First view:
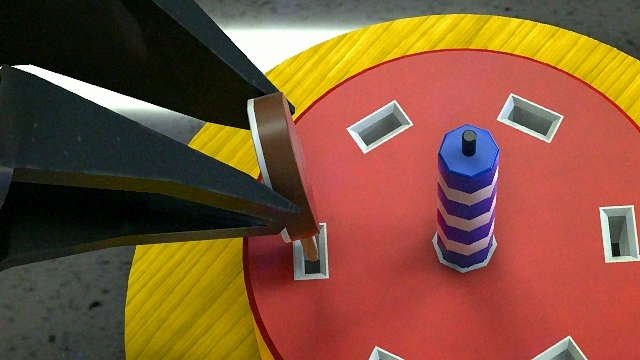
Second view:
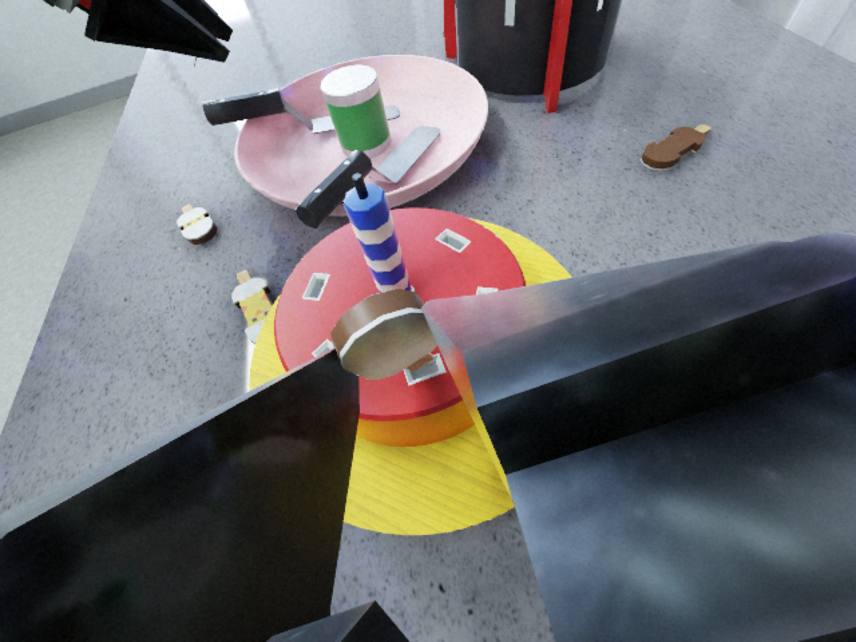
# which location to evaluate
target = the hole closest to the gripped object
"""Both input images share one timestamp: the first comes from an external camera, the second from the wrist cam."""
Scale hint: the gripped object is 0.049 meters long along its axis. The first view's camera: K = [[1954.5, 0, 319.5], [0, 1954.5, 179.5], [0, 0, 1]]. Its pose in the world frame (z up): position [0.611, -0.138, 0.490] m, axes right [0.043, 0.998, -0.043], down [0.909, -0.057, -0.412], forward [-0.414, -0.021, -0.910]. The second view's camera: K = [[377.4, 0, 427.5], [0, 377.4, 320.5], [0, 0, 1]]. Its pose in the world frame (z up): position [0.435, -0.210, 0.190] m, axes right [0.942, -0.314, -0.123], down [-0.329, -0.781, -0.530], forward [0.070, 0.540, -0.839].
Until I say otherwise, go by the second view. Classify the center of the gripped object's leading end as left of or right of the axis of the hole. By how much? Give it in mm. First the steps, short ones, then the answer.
Bottom at (423, 364), hole at (423, 369)
Gap along the axis ≈ 2.7 mm
Pushed straight in, it lands at (424, 367)
Its miss has a component of 1.5 px right
Scale that way ≈ 2.81 px/mm
Offset = 1.5 / 2.81 = 0.5 mm
Final answer: Right, 0.5 mm
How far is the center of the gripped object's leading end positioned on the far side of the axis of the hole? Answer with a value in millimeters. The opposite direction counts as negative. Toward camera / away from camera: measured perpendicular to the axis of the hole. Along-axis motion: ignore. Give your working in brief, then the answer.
The second view: bottom at (423, 364), hole at (423, 369)
The first view: bottom at (312, 248), hole at (310, 251)
Let g be the gap along the axis, d the offset away from the second view's camera, and s the offset to the right in the second view
s ≈ 0.5 mm
In the second view it looks 1.7 mm out along the axis: 0.44 g + 0.9 d = 1.7
In the first view it looks 0.5 mm across the axis (right is positive): 0.99 d - 0.12 s = 0.5
Solving: g = 2.7 mm, d = 0.6 mm
Final answer: +0.6
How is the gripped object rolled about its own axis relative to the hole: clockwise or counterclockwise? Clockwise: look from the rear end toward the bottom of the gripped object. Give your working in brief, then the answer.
Across its bottom, its midline runs from (414, 370) to (433, 357)
Matched to the hole, that would run from (413, 368) to (434, 359)
So it's rolled about 8° counterclockwise
Final answer: Counterclockwise
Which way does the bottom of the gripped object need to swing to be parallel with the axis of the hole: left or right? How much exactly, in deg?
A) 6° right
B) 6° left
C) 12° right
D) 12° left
D
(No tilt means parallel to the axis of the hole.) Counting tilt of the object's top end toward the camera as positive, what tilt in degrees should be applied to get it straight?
-9°
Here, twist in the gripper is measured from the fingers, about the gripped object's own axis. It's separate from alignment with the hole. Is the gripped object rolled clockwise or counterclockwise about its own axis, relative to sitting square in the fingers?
Counterclockwise
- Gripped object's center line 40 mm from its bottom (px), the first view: (276, 144)
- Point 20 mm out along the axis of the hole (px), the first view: (306, 217)
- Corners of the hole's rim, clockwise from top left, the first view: (296, 228), (321, 227), (323, 274), (298, 275)
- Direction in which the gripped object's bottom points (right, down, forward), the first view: [0.19, 0.59, 0.78]
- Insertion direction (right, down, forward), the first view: [0.04, 0.41, 0.91]
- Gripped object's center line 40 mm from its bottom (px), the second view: (377, 328)
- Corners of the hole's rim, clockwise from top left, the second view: (405, 367), (436, 356), (442, 370), (410, 381)
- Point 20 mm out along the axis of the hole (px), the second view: (415, 341)
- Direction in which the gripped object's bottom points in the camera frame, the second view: [0.28, 0.33, 0.90]
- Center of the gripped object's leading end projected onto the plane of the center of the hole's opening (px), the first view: (312, 253)
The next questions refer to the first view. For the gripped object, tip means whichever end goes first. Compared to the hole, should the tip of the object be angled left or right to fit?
Left.
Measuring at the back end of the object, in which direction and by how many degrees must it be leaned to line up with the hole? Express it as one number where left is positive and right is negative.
-7°
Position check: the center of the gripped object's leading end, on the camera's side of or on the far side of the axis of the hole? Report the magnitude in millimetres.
Camera's side, 0.6 mm
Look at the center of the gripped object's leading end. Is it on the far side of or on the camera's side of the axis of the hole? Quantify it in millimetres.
Camera's side, 0.6 mm
